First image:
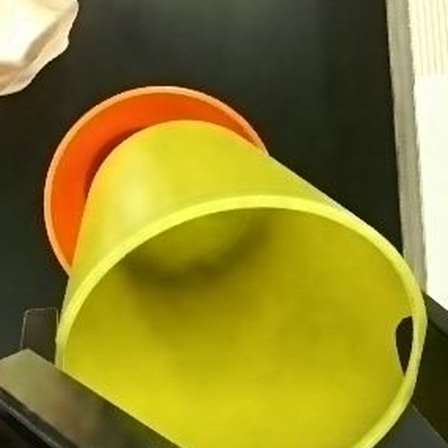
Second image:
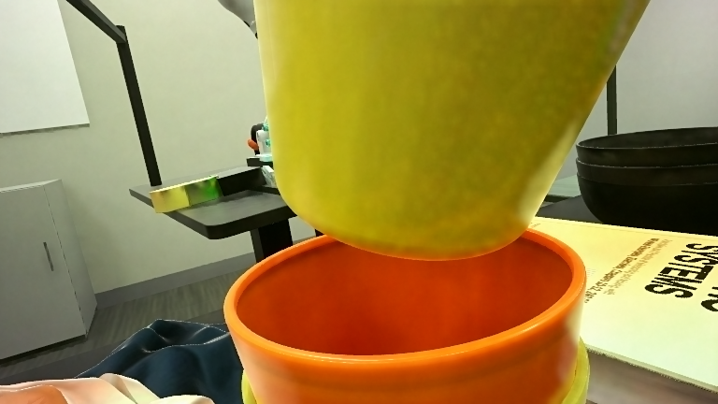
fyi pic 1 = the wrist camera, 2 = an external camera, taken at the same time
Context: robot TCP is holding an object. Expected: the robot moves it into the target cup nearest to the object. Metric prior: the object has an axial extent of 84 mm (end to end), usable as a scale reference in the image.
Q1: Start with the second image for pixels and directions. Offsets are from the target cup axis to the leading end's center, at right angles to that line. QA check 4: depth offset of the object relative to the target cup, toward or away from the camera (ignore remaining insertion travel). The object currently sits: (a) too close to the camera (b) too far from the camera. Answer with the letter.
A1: b
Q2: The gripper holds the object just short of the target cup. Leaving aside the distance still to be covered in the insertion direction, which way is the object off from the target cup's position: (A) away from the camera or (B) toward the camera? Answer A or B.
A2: A
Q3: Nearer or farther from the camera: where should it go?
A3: nearer
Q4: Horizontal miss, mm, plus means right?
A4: 2.5 mm
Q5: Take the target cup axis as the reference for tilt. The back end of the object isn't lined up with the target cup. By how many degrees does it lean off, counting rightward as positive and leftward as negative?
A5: +15°
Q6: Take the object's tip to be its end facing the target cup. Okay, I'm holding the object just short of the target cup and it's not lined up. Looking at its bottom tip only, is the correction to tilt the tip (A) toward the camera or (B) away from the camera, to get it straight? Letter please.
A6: A
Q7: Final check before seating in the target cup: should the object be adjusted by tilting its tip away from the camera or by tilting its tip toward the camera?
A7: It should be adjusted by tilting its tip 14° toward the camera.
